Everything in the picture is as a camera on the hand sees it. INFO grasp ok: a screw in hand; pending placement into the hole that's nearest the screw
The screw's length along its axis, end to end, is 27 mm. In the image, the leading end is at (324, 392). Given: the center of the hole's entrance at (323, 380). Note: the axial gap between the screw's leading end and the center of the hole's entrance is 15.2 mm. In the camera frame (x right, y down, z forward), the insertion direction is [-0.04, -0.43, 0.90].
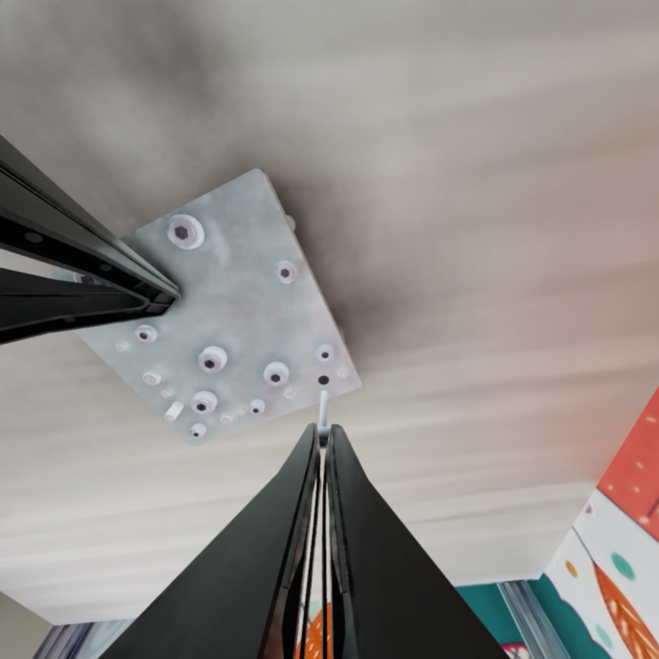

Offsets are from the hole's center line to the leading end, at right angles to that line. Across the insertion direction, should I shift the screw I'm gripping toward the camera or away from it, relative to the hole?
I should shift it away from the camera.
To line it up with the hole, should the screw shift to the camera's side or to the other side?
the other side
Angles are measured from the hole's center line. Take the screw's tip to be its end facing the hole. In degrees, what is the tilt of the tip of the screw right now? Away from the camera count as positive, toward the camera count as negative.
-5°
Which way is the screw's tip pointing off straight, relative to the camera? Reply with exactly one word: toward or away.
toward
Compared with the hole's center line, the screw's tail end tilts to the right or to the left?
left
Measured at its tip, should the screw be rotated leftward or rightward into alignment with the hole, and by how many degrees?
Leftward, 3°
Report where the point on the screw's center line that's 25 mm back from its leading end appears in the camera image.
(322, 438)
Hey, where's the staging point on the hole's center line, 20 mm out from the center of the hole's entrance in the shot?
(324, 406)
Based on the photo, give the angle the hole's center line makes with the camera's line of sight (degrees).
37°
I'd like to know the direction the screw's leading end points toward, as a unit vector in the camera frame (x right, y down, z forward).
[0.01, -0.50, 0.87]
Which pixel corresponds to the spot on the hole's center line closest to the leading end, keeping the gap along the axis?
(324, 399)
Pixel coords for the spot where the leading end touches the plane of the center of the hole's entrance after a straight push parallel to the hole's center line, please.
(323, 373)
